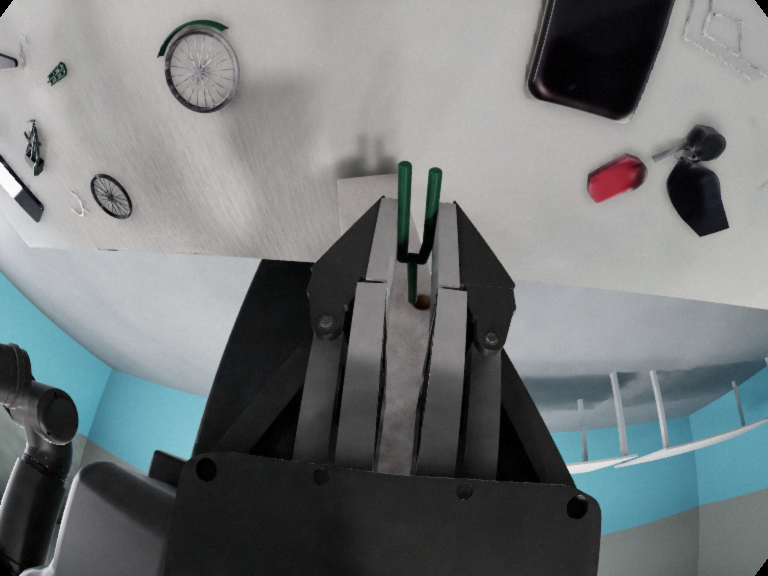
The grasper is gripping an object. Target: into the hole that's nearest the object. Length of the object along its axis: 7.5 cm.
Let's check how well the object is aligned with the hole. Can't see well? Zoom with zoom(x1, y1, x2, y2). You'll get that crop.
zoom(340, 260, 440, 360)
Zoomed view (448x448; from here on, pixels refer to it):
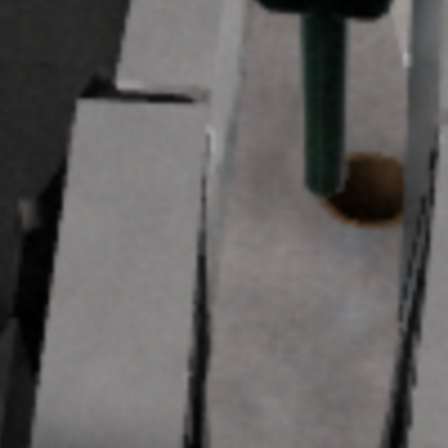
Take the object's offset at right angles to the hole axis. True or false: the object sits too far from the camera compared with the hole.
False
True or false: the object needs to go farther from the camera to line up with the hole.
True
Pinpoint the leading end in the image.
[323, 184]
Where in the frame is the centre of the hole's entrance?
[367, 190]
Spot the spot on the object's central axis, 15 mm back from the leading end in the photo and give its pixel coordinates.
[330, 98]
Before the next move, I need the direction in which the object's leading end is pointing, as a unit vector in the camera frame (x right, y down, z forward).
[0.03, 0.61, 0.80]
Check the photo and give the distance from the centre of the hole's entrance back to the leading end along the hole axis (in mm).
4.2
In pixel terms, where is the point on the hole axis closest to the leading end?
[370, 168]
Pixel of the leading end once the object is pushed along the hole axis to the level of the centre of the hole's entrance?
[321, 206]
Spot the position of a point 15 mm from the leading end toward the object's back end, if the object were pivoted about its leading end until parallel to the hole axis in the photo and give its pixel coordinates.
[331, 98]
